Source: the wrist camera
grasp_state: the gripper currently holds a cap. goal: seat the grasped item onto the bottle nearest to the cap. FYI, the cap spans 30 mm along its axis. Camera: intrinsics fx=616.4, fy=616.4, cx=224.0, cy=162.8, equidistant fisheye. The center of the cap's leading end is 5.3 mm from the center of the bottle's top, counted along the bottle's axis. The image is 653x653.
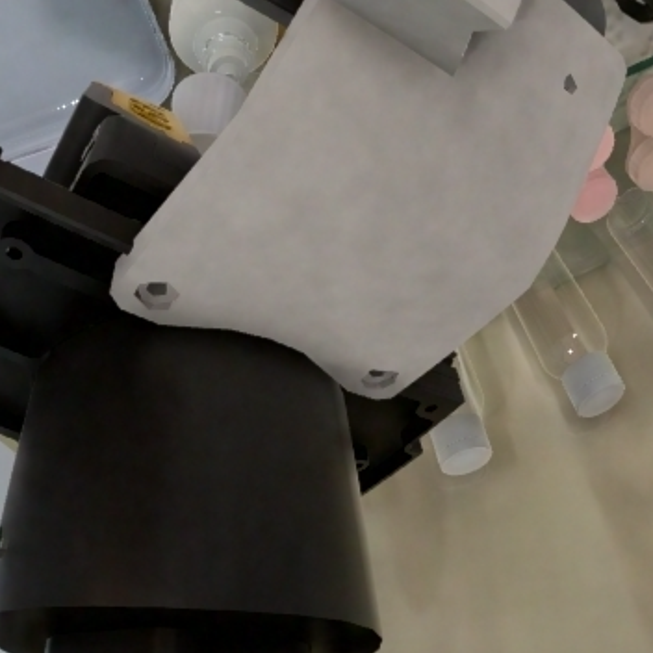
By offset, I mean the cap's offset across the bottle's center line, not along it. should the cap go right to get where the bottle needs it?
yes
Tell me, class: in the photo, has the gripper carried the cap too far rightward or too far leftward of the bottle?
It has carried it too far leftward.
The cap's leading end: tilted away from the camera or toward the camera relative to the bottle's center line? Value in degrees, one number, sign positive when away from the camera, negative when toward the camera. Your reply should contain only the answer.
-6
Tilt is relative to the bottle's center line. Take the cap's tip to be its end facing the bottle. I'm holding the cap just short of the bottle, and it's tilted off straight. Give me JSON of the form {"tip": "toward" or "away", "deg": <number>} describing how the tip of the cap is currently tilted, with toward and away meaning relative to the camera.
{"tip": "toward", "deg": 6}
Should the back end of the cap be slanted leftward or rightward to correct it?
It should be slanted rightward.
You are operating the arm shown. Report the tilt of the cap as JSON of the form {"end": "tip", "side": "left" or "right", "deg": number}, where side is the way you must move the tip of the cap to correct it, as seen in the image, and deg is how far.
{"end": "tip", "side": "left", "deg": 5}
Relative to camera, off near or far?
Far
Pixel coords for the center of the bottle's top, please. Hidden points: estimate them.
(229, 81)
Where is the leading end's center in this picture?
(209, 103)
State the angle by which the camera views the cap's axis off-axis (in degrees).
33°
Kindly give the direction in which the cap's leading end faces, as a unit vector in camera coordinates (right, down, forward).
[0.06, -0.62, 0.78]
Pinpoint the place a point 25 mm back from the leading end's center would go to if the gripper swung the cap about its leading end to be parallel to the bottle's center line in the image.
(210, 141)
